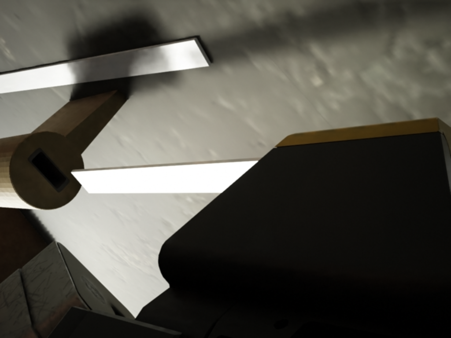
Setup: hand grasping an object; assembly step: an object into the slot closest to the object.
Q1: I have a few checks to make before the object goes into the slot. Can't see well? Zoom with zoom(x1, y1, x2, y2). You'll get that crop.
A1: zoom(10, 110, 150, 250)
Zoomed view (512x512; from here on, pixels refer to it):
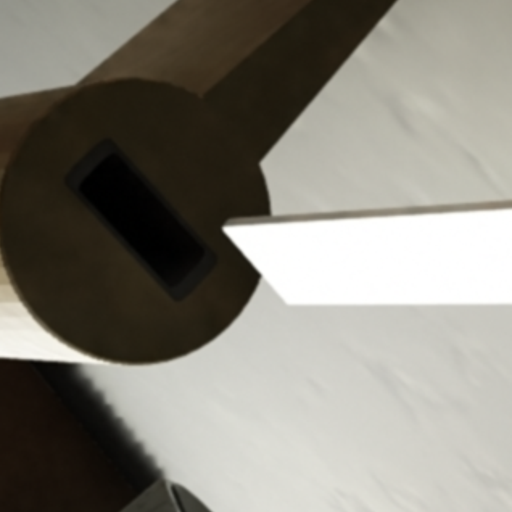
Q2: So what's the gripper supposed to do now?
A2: Move the object 6.0 mm toward the top of the picture and 5.9 mm nearer to the camera. Then slide it straight in.
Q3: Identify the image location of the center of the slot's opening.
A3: (143, 220)
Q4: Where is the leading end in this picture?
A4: (260, 261)
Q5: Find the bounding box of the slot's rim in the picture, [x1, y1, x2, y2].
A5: [75, 149, 207, 290]
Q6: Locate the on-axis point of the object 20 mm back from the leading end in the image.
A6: (343, 258)
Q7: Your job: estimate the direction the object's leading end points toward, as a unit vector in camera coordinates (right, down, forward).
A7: [-0.70, 0.03, 0.71]
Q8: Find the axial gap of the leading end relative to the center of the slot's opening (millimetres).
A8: 21.0
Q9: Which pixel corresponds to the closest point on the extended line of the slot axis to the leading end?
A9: (217, 217)
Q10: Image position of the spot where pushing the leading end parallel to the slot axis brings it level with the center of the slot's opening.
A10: (185, 263)
